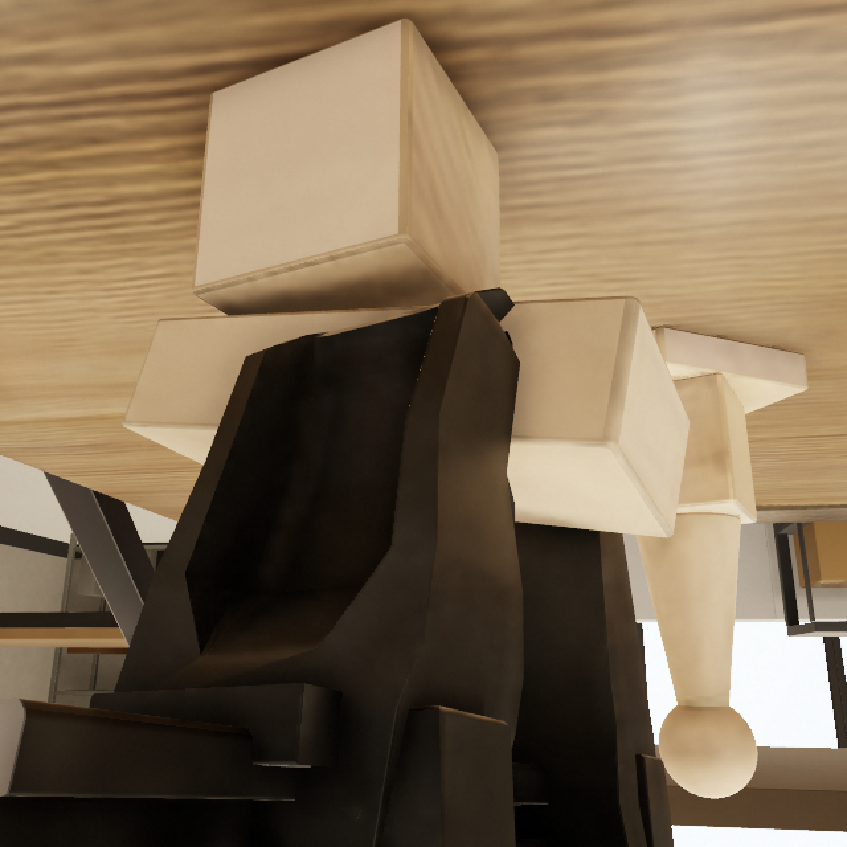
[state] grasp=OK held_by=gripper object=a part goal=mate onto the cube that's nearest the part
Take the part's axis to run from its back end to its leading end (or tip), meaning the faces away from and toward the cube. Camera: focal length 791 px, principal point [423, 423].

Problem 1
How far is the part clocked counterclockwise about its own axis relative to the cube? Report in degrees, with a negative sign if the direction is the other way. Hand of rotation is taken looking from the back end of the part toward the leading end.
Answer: 2.0
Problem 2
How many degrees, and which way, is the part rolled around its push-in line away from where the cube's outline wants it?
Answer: 2.0° counterclockwise.
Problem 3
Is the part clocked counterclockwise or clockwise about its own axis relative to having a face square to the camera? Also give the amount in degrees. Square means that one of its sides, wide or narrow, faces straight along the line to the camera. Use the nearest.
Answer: 34.1° counterclockwise
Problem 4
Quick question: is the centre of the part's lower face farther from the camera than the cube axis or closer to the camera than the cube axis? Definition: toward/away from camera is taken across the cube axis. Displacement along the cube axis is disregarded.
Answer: closer
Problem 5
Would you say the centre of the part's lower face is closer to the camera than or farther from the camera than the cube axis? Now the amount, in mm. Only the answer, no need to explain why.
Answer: 5.2 mm closer
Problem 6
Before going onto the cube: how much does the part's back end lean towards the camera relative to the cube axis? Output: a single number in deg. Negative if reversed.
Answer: 1.0
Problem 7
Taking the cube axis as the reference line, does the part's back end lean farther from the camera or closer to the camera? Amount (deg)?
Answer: 1.0° closer
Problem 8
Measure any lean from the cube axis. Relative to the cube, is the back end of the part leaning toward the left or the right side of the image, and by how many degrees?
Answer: Toward the left side, 12.6 degrees
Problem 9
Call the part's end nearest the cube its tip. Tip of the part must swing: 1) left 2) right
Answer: 1
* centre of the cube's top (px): [354, 317]
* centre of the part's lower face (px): [415, 367]
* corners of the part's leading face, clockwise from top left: [155, 317], [637, 293], [697, 421], [290, 409]
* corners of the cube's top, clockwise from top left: [183, 294], [407, 236], [506, 338], [318, 372]
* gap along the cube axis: 8.7 mm
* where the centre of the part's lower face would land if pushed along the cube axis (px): [415, 301]
